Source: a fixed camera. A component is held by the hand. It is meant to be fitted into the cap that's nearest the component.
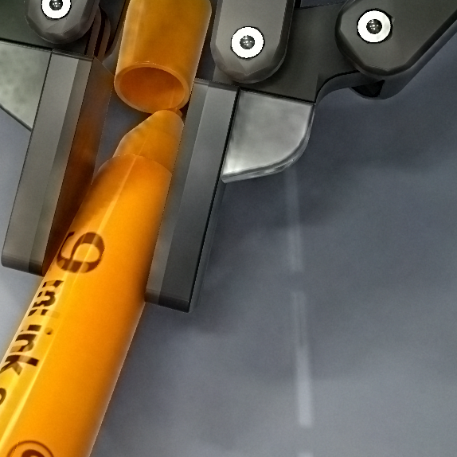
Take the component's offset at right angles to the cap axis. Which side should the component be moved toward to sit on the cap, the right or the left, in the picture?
left
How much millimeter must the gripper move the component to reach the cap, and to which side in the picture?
5 mm to the left
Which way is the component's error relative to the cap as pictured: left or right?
Right
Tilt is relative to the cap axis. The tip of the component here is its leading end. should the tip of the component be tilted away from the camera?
no
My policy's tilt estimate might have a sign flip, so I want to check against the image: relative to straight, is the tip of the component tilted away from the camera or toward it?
The tip is tilted away from the camera.
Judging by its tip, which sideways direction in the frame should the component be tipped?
Left
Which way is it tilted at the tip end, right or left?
right
